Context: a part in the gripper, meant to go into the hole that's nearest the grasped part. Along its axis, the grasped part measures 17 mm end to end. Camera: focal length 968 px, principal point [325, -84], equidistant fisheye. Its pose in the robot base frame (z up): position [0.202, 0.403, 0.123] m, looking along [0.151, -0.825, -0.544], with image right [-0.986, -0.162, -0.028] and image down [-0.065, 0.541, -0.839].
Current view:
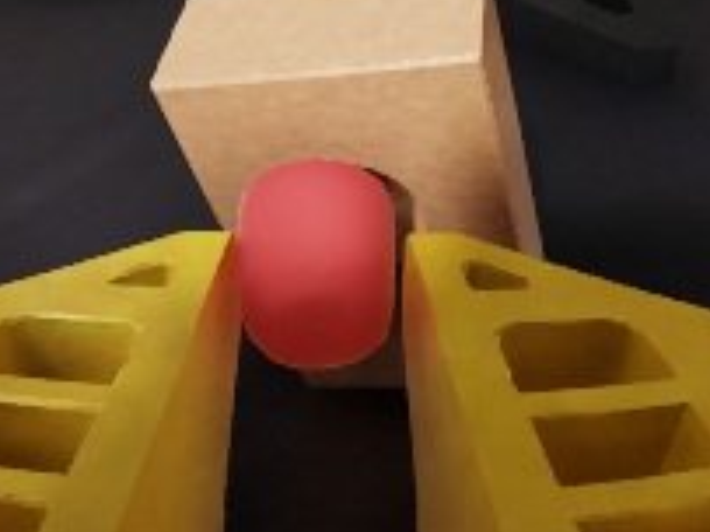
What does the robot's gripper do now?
Tilt the part's tail end 9° to the left and 5° away from the viewer, pivoting on its leading end. Move the part 3 mm to the right and 4 mm away from the viewer. Then guide it straight in.

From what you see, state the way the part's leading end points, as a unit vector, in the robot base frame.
[0.16, -0.99, -0.06]

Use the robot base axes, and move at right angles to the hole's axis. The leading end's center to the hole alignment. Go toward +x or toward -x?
-x

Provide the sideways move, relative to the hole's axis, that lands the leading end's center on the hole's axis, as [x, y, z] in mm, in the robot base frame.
[-2.1, 0.0, -4.1]

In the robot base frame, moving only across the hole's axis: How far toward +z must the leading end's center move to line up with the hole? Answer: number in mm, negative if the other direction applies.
-4

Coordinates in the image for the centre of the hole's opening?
[340, 220]

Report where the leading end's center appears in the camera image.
[317, 209]

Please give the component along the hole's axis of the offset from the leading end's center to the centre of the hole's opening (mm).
2

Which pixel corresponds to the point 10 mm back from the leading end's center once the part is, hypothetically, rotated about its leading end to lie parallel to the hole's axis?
[299, 285]

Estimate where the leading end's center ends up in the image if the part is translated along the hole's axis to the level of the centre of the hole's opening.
[320, 194]
